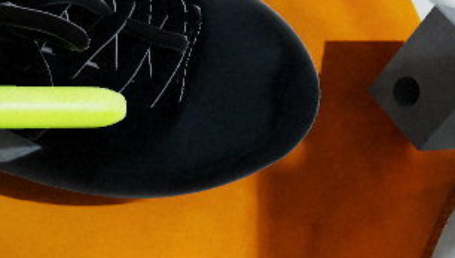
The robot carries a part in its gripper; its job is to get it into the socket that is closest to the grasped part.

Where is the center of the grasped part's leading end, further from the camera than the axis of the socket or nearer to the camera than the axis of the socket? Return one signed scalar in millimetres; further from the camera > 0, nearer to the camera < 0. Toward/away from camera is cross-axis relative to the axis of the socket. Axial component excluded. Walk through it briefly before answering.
Leading end at (122, 107), socket at (406, 91)
Gap along the axis ≈ 136.0 mm
Pushed straight in, it lands at (412, 111)
Its miss has a component of 7.3 px nearer to the camera
Scale that way ≈ 2.18 px/mm
Offset = 7.3 / 2.18 = 3.3 mm
Answer: -3.3
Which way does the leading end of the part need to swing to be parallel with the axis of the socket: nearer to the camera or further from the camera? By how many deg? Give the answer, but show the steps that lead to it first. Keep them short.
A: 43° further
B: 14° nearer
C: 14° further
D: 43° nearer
If it were straight, the part would be seen about 55° from end-on
It's seen about 69° from end-on
Its back end leans 69 - 55 = 14° further from the camera, so its leading end points nearer to the camera
Answer: C
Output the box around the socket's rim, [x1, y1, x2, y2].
[393, 76, 419, 107]
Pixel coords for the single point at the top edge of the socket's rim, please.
(406, 75)
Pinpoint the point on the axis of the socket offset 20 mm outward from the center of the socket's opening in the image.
(376, 90)
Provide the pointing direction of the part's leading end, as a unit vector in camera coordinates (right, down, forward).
[0.85, 0.01, 0.53]
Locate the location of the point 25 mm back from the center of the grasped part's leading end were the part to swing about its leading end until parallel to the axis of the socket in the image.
(32, 106)
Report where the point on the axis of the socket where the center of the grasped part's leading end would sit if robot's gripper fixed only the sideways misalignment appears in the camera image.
(116, 78)
